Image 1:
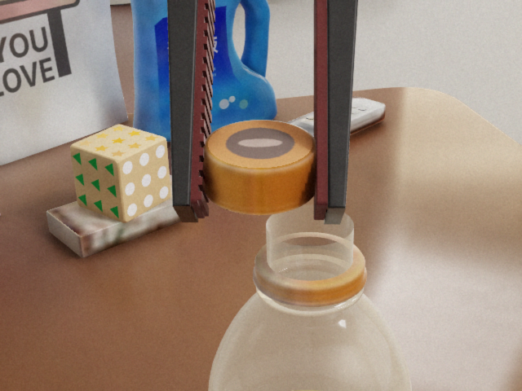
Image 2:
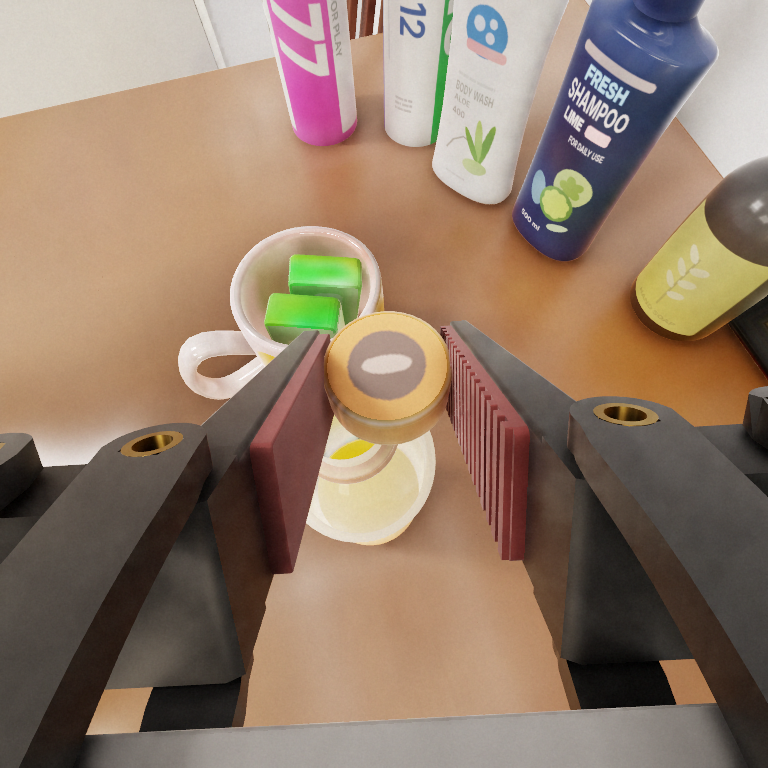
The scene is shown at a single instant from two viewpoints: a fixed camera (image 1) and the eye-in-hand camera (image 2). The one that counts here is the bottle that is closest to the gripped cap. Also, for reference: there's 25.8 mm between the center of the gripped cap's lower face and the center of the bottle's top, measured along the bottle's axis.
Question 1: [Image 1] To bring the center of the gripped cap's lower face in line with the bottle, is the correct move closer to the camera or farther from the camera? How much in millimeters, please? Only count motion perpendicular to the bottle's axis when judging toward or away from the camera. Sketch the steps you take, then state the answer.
Image 1: leading end at (260, 185), bottle at (309, 257)
Image 2: leading end at (388, 387), bottle at (345, 426)
Let g be the gap along the axis, d the offset away from image 1's camera, and s the offset to the right in image 1
s ≈ -14.2 mm
In image 1 it looks 20.6 mm out along the axis: 0.86 g + 0.51 d + 0.02 s = 20.6
In image 2 it looks 5.8 mm out along the axis: 0.28 g - 0.91 d + 0.29 s = 5.8
Solving: g = 26.0 mm, d = -2.9 mm
Answer: Farther, 2.9 mm
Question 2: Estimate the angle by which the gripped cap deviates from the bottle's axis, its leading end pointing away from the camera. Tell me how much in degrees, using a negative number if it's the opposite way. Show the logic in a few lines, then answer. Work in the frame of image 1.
Leading end at (260, 185)
10 mm back along its center line: (260, 154)
If it were straight, that would be at (259, 153)
The difference has a component of 1.1 px closer to the camera
At about 1.42 px/mm, that's 1.1 / 1.42 = 0.8 mm
Its top leans asin(0.8 / 10) = 5° that way, so its leading end points farther from the camera
Answer: 5
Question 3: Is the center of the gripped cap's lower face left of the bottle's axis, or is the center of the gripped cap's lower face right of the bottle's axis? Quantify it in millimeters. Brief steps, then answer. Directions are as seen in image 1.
Leading end at (260, 185), bottle at (309, 257)
Gap along the axis ≈ 25.8 mm
Pushed straight on, it lands at (262, 262)
Its miss has a component of 47.3 px left
Scale that way ≈ 3.32 px/mm
Offset = 47.3 / 3.32 = 14.2 mm
Answer: Left, 14.2 mm
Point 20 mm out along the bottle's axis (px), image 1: (310, 198)
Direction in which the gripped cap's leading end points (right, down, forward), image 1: [0.01, 0.86, 0.51]
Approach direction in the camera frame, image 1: [0.02, 0.90, 0.44]
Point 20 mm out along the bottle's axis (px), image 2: (338, 407)
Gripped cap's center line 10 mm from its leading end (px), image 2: (387, 370)
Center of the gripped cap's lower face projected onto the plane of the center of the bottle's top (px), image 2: (389, 415)
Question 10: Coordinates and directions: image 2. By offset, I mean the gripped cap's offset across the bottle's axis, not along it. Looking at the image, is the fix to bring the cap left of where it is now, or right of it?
The fix is to bring it left.
